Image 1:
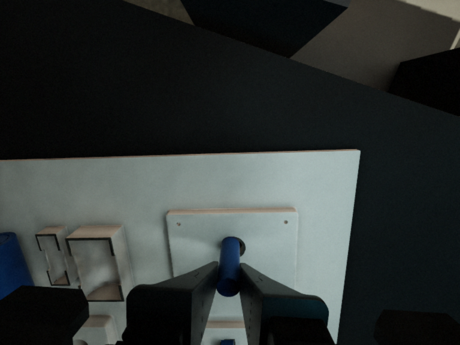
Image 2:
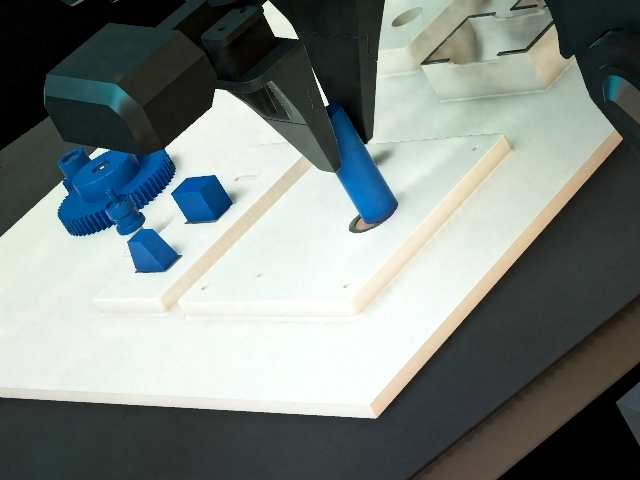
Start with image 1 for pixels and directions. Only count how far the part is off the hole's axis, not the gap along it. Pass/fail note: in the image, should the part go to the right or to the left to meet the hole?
To the right
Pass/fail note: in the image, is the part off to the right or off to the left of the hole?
Off to the left
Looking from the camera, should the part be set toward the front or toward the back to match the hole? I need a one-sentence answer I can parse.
It should be set toward the back.
